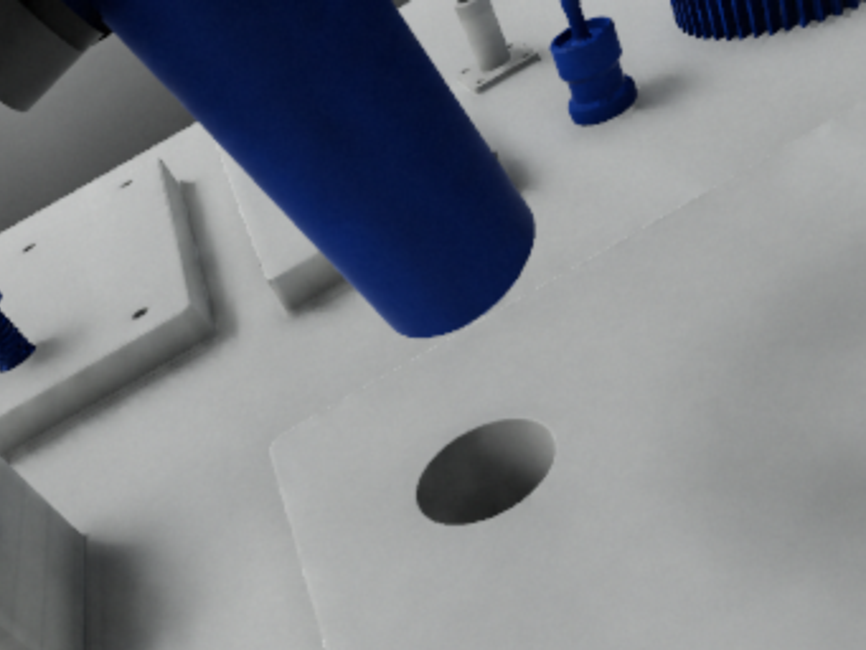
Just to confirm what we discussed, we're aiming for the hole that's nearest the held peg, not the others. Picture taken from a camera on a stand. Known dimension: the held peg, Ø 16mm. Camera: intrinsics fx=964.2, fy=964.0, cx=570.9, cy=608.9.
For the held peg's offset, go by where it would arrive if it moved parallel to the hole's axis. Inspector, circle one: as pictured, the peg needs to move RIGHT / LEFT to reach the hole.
Left
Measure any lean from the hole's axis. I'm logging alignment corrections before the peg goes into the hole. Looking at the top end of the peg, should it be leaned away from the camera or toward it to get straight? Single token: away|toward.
away
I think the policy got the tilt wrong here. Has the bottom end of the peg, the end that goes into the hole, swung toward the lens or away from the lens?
away
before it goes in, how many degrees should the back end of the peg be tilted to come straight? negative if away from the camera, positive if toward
-9°
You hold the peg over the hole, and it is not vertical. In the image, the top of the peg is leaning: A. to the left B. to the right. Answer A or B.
A
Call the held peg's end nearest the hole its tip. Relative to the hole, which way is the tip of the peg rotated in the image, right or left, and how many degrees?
Right, 11 degrees
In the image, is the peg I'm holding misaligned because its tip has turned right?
Yes
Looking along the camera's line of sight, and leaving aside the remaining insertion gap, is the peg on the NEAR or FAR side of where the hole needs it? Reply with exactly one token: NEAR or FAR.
NEAR
